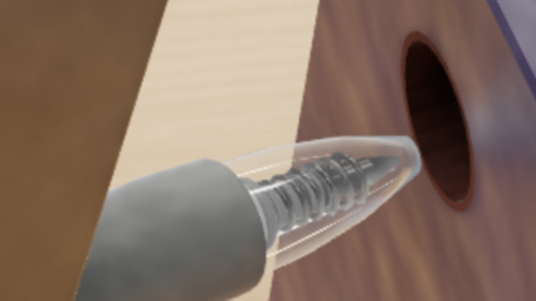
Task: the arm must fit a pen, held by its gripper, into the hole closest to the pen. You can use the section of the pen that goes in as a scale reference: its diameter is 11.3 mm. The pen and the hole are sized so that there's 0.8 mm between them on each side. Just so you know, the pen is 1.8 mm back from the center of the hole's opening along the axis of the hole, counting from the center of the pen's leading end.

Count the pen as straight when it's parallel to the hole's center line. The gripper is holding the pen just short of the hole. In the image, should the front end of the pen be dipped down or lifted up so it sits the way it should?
down

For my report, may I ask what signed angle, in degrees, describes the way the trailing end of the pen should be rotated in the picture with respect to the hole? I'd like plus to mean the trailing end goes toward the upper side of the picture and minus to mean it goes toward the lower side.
+4°

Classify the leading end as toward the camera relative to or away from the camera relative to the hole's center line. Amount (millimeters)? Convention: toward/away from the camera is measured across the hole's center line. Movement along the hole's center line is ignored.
4 mm away

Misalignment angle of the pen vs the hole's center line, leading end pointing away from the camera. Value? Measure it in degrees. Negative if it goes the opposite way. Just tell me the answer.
15

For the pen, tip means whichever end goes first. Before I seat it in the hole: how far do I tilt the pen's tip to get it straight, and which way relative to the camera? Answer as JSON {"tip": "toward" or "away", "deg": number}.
{"tip": "toward", "deg": 15}

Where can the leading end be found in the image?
[408, 155]

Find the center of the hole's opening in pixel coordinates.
[437, 121]

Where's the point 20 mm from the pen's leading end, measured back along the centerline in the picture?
[201, 234]

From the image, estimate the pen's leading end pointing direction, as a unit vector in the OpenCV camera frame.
[0.78, -0.31, 0.55]

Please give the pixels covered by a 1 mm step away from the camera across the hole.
3.9

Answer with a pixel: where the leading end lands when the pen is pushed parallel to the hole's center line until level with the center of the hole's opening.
[429, 149]

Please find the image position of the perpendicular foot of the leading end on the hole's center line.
[416, 127]
